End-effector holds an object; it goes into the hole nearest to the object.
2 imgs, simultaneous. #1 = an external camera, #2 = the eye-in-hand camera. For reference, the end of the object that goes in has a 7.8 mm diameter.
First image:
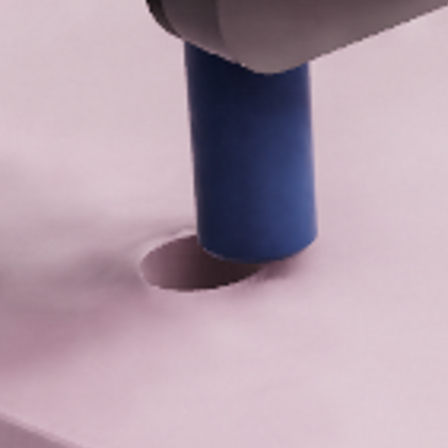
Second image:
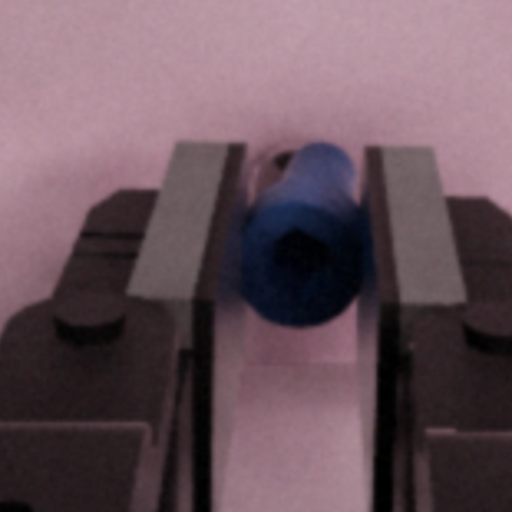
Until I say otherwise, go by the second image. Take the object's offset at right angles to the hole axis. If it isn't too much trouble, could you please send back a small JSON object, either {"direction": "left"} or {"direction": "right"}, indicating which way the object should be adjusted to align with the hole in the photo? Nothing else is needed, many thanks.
{"direction": "left"}
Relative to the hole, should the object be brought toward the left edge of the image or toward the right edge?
It should be brought toward the left edge.
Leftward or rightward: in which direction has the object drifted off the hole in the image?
Rightward
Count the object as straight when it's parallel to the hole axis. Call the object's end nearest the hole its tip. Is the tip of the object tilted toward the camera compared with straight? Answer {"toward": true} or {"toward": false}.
{"toward": false}
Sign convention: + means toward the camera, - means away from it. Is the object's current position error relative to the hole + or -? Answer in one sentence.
The error is +.
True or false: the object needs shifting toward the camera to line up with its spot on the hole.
False
